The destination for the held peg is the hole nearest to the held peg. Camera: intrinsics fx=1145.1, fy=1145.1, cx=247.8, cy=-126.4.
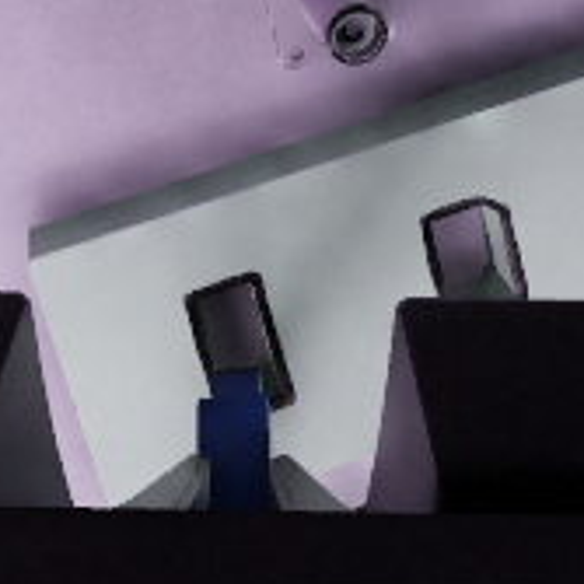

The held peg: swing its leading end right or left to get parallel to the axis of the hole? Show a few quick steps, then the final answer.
Leading end at (242, 428)
10 mm back along its center line: (241, 474)
If it were straight, that would be at (256, 478)
The difference has a component of 13.5 px left
At about 7.61 px/mm, that's 13.5 / 7.61 = 1.8 mm
Its rear end leans asin(1.8 / 10) = 10° that way, so its leading end points right
Final answer: Left
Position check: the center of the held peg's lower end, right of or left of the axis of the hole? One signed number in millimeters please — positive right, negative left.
-2.7
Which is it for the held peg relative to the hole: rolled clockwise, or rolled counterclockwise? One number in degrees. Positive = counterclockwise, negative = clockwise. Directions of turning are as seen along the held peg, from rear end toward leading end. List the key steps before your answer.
Across its leading end, its midline runs from (220, 430) to (265, 426)
Matched to the hole, that would run from (220, 433) to (265, 423)
So it's rolled about 9° clockwise
Final answer: -9
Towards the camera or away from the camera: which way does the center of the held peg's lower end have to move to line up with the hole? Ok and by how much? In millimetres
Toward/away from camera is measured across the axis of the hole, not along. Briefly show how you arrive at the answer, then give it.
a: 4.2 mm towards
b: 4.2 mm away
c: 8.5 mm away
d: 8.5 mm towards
Leading end at (242, 428), hole at (240, 350)
Gap along the axis ≈ 5.1 mm
Pushed straight in, it lands at (236, 405)
Its miss has a component of 51.0 px away from the camera
Scale that way ≈ 5.98 px/mm
Offset = 51.0 / 5.98 = 8.5 mm
Final answer: d
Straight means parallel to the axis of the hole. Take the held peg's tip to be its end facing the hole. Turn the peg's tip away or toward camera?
toward
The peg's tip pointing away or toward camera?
away
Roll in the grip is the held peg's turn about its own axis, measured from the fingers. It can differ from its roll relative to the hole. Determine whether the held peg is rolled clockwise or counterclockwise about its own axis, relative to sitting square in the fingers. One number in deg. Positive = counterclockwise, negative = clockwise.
+7
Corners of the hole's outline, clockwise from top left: (193, 300), (251, 281), (284, 398), (229, 418)
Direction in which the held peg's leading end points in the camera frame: [0.02, -0.12, 0.99]
